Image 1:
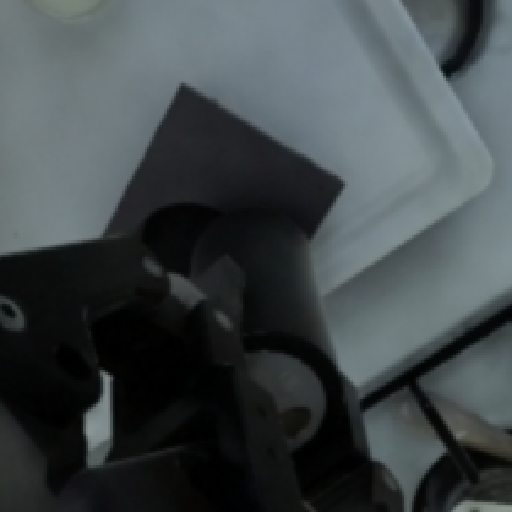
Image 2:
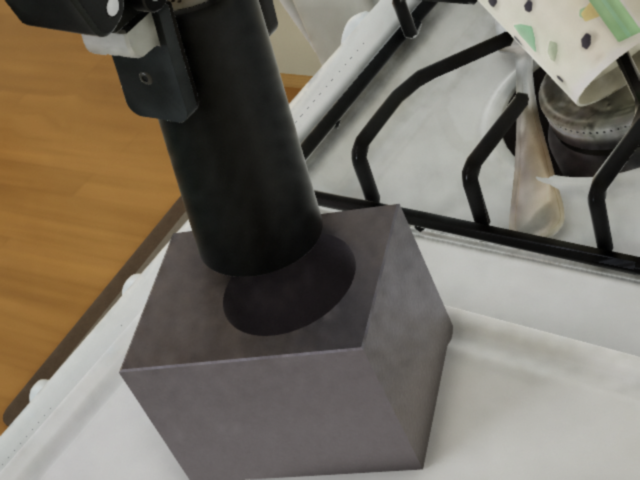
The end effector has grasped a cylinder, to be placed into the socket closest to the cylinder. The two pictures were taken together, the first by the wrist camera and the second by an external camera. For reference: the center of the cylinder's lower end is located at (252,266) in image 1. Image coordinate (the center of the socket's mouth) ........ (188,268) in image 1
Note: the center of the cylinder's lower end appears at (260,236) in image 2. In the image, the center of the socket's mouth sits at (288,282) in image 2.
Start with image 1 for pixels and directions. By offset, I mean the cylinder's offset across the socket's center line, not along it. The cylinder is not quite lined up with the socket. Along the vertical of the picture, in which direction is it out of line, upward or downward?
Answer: Upward
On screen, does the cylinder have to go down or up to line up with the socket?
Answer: Down
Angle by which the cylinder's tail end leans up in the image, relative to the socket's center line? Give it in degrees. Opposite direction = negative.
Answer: -9
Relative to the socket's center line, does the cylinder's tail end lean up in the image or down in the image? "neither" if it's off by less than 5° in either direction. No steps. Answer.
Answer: down
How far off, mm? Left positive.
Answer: -22 mm
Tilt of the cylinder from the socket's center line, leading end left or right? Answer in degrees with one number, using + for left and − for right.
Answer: 1
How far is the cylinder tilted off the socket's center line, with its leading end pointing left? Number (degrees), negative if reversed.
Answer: 1
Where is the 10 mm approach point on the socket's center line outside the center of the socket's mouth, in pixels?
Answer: (185,274)
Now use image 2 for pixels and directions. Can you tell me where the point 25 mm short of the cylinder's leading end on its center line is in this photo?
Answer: (242,174)
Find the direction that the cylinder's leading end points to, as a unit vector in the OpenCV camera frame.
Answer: [0.21, 0.78, 0.59]
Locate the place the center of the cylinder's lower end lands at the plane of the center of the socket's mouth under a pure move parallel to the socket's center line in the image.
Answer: (265,246)
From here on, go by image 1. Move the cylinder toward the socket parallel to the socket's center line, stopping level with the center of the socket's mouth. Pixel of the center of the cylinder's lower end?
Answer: (252,264)
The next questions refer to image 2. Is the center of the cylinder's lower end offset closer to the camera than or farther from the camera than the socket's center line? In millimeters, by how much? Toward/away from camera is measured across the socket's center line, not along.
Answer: 22 mm farther
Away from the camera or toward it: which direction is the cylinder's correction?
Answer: Toward the camera.
